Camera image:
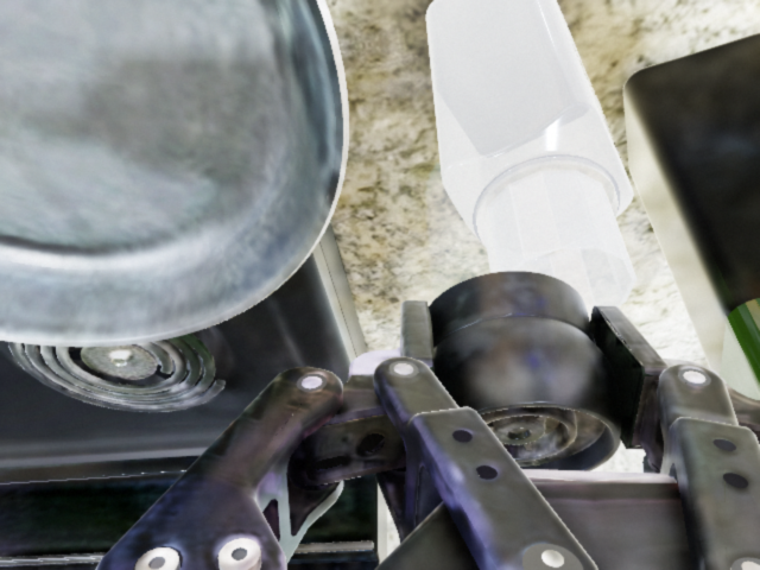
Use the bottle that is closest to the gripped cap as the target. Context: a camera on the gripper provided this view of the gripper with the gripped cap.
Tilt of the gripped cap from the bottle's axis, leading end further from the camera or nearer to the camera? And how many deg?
1° further
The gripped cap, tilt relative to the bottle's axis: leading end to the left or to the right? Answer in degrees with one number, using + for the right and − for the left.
0
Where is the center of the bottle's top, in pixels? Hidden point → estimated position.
(563, 291)
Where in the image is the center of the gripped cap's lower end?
(502, 324)
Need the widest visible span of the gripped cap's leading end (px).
166
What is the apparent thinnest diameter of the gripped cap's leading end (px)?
96
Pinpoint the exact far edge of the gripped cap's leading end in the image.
(514, 366)
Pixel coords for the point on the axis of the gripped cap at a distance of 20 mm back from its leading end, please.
(511, 384)
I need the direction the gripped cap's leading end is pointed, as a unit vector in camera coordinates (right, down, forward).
[0.01, -0.76, 0.65]
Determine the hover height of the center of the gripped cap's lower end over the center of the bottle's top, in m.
0.0116
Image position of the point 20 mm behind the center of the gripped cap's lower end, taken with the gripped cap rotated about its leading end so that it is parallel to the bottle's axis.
(512, 384)
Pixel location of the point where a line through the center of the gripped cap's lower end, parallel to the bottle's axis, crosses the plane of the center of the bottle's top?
(497, 293)
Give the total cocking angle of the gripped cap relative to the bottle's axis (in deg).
1
